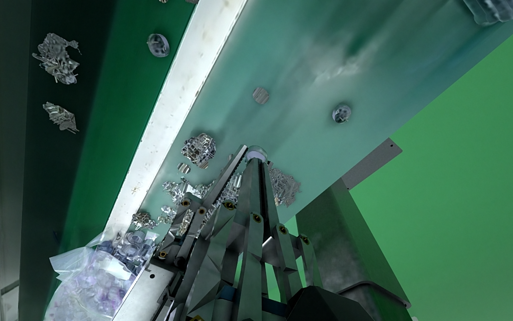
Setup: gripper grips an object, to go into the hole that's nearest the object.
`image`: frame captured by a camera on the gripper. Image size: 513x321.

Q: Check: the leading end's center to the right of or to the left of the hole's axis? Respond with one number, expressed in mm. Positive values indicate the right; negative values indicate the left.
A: 2.1

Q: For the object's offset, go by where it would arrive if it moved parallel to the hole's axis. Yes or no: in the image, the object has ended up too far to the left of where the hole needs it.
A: No

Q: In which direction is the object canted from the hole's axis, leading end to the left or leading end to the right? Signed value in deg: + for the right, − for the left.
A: -4
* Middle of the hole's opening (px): (255, 160)
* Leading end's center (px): (257, 166)
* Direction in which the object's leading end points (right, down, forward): [-0.02, -0.50, 0.87]
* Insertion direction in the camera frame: [0.05, -0.52, 0.86]
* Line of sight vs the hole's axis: 31 degrees
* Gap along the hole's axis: 12.6 mm
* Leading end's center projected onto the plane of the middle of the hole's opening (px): (257, 160)
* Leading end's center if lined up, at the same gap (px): (255, 166)
